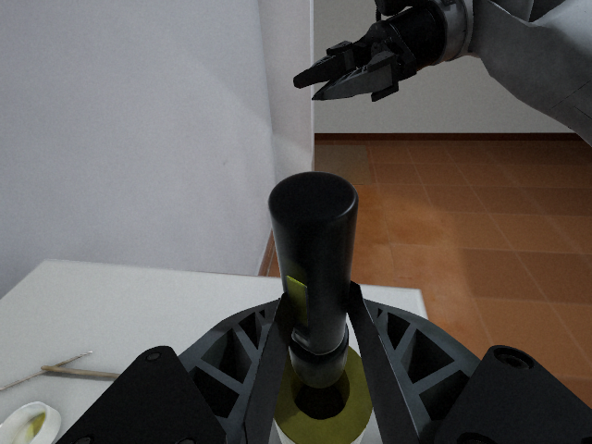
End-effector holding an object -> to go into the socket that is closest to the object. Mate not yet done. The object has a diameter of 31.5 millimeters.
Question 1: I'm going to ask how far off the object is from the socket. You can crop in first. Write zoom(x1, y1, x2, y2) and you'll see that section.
zoom(120, 124, 440, 444)
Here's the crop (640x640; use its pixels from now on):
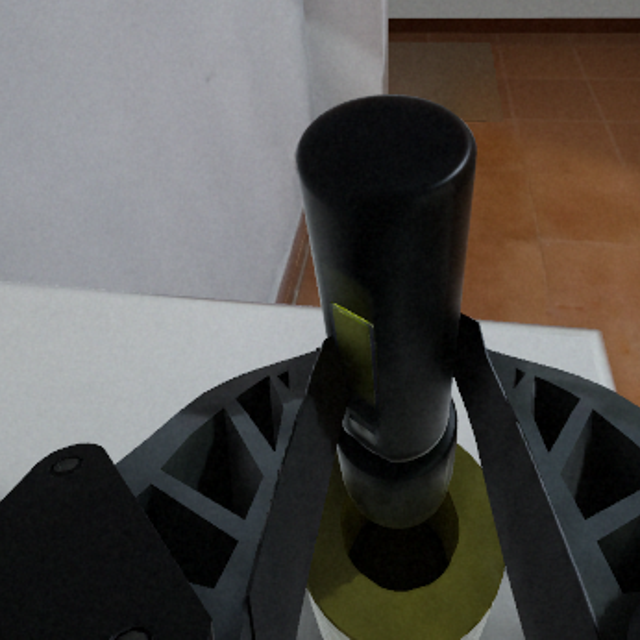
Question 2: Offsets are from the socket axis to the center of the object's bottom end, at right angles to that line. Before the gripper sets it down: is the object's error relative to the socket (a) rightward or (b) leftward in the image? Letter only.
b
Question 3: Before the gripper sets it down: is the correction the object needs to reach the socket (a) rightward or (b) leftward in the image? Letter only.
a
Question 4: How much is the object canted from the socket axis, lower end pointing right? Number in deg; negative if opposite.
1
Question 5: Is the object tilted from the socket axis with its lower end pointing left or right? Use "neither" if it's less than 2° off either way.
neither
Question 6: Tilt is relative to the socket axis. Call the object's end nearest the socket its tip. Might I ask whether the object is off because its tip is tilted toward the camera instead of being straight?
No
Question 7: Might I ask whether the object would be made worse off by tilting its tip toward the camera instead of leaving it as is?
No
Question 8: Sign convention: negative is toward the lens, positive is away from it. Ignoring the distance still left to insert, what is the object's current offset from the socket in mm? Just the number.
11.2
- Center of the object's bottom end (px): [396, 470]
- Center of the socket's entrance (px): [399, 520]
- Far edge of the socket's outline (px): [399, 461]
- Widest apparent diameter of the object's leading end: 111 px
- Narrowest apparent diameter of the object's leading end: 104 px
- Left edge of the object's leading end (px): [344, 467]
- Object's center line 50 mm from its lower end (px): [393, 384]
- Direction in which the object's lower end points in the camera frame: [0.07, 0.73, 0.67]
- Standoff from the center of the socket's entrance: 5.9 mm
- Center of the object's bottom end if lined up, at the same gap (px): [399, 512]
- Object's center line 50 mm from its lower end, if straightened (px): [397, 374]
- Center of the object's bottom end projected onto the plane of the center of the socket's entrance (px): [396, 479]
